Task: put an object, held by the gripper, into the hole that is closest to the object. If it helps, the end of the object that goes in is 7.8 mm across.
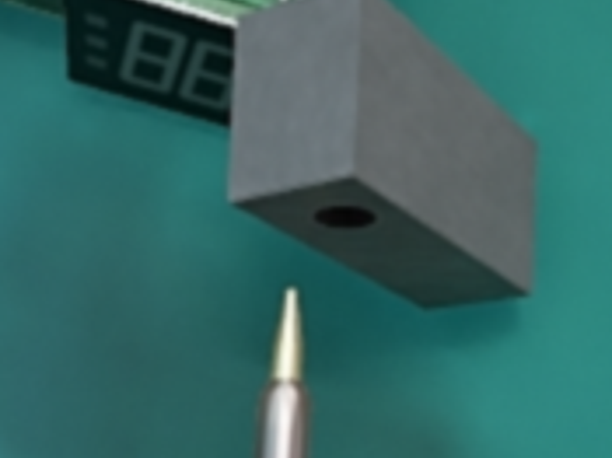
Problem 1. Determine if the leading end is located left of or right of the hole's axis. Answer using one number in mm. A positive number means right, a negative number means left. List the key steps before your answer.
Leading end at (291, 287), hole at (344, 217)
Gap along the axis ≈ 10.5 mm
Pushed straight in, it lands at (294, 216)
Its miss has a component of 50.1 px left
Scale that way ≈ 6.96 px/mm
Offset = 50.1 / 6.96 = 7.2 mm
So: -7.2
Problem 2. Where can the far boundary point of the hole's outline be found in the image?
(343, 228)
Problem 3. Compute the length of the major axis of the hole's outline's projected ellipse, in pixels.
63
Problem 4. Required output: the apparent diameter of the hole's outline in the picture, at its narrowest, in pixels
23
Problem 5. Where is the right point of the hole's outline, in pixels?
(376, 218)
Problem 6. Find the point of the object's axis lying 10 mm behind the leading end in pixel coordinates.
(287, 356)
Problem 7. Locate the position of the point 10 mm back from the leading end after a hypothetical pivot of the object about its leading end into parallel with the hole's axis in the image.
(288, 356)
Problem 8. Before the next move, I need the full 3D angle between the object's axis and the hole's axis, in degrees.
1
